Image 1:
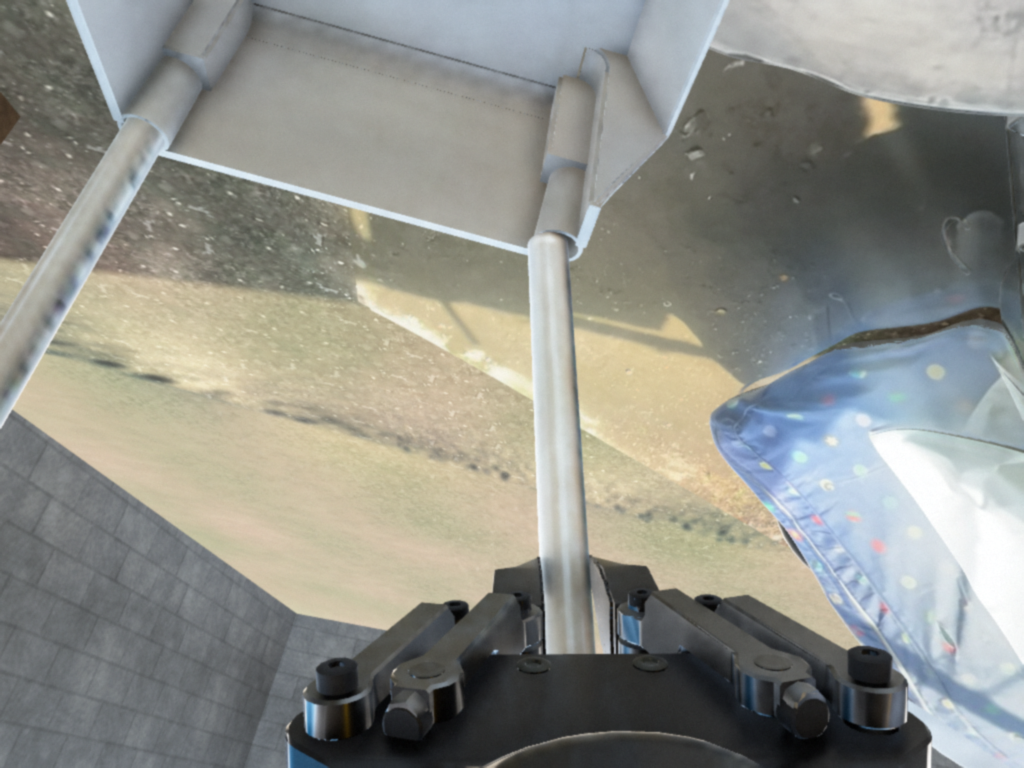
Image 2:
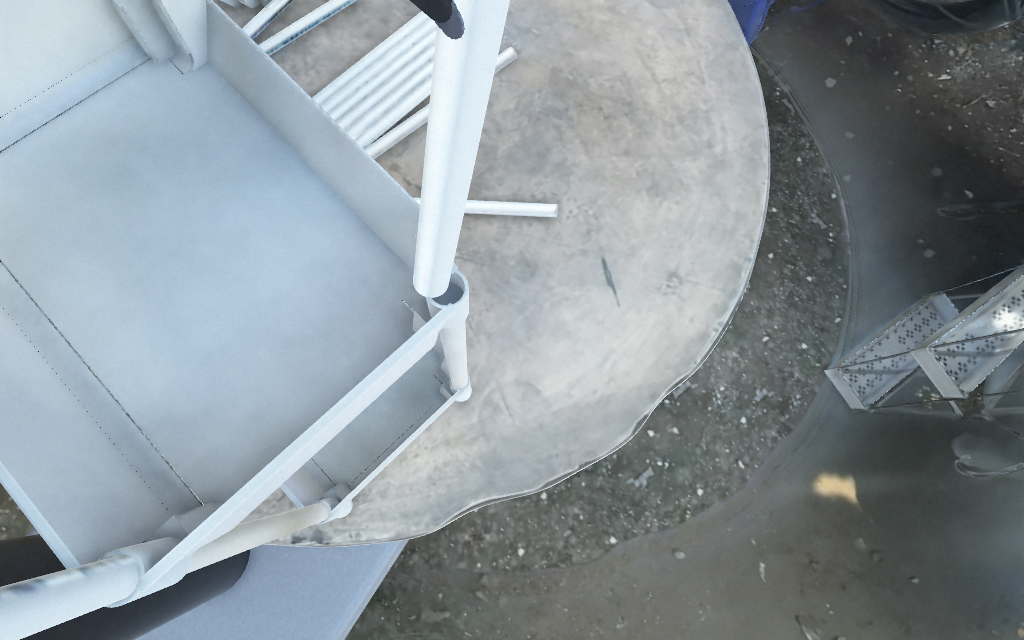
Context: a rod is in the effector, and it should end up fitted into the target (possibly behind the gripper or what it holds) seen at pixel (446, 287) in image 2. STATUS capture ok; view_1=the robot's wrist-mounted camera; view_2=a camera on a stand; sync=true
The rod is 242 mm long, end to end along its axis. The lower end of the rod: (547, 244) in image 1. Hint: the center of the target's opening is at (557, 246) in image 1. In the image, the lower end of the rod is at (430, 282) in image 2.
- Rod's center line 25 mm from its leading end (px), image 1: (550, 302)
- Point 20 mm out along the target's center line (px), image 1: (546, 291)
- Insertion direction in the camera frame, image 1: [0.21, -0.86, 0.47]
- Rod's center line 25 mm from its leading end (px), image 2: (436, 248)
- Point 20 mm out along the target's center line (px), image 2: (443, 270)
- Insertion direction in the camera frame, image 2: [-0.07, 0.26, 0.96]
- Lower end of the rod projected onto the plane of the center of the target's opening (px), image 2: (431, 285)
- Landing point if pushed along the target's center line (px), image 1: (549, 235)
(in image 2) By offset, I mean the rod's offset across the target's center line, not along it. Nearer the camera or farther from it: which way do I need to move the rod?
Nearer the camera.
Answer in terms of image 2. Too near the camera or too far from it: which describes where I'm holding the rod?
Too far from it.
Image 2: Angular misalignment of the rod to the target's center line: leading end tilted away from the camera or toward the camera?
Toward
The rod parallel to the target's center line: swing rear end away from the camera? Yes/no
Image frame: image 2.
No
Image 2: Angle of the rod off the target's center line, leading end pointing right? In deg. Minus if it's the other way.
-10
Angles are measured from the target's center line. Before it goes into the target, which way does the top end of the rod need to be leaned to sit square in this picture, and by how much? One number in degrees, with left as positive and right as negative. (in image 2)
10°
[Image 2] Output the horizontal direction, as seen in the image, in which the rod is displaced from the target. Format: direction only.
left
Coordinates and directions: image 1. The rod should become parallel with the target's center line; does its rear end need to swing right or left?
Left
